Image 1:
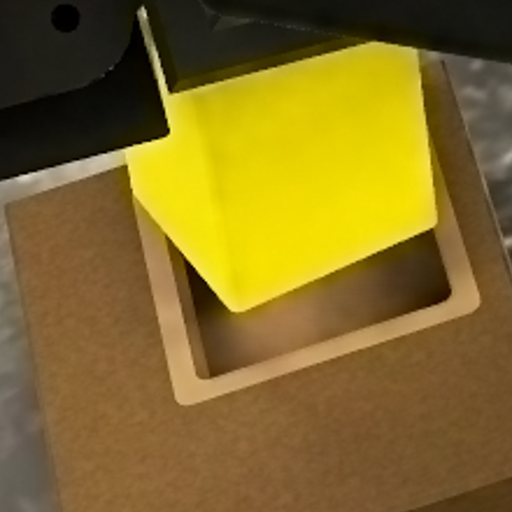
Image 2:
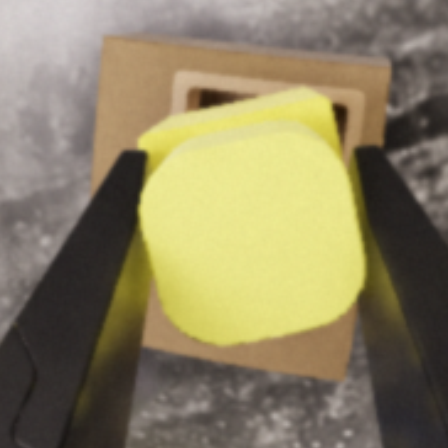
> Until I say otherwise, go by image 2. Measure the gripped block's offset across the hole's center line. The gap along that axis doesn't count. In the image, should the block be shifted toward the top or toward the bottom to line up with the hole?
Toward the bottom
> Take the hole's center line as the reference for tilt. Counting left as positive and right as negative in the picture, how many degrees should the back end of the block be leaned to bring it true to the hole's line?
10°
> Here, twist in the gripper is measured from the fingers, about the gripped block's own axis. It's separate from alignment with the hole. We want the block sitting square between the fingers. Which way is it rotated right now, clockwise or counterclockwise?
Right now it's rotated counterclockwise, by 11°.
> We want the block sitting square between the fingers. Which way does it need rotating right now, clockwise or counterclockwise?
It needs rotating clockwise, by 11°.
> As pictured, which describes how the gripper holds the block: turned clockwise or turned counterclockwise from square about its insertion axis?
It's held turned counterclockwise from square.
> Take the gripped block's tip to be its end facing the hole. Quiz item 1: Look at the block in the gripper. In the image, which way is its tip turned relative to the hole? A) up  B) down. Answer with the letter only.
B
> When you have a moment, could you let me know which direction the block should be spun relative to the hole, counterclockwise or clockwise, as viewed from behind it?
Clockwise
